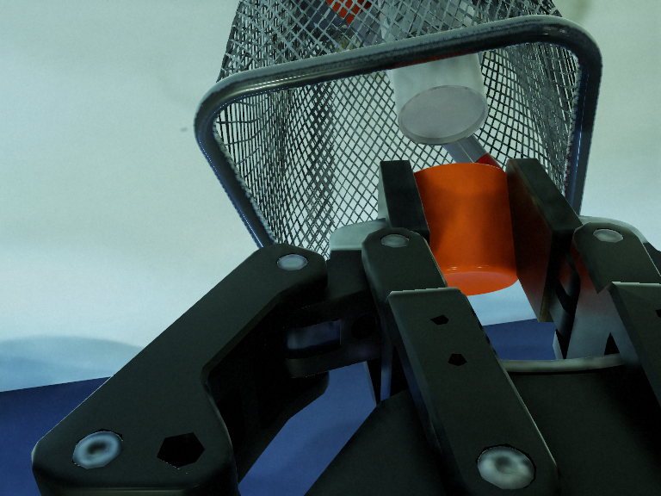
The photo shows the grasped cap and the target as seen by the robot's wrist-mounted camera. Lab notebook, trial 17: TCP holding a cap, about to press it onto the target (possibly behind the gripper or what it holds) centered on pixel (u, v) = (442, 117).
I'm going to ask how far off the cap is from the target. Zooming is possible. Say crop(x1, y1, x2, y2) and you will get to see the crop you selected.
crop(270, 10, 630, 370)
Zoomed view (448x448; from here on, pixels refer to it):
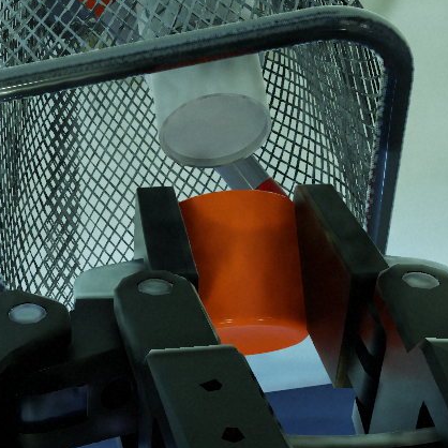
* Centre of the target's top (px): [215, 133]
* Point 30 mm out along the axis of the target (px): [235, 251]
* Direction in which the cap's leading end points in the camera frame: [-0.03, -0.95, 0.30]
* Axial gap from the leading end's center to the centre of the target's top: 21.9 mm
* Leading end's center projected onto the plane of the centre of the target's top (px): [212, 132]
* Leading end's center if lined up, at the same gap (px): [229, 217]
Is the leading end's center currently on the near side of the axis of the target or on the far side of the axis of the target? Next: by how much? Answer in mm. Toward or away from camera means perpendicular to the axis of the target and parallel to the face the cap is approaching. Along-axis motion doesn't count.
Near side, 0.3 mm
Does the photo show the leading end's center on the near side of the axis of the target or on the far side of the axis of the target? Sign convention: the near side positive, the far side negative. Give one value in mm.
0.3
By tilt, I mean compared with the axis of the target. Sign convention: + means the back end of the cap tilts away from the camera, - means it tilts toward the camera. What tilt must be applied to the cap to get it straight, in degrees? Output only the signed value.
-13
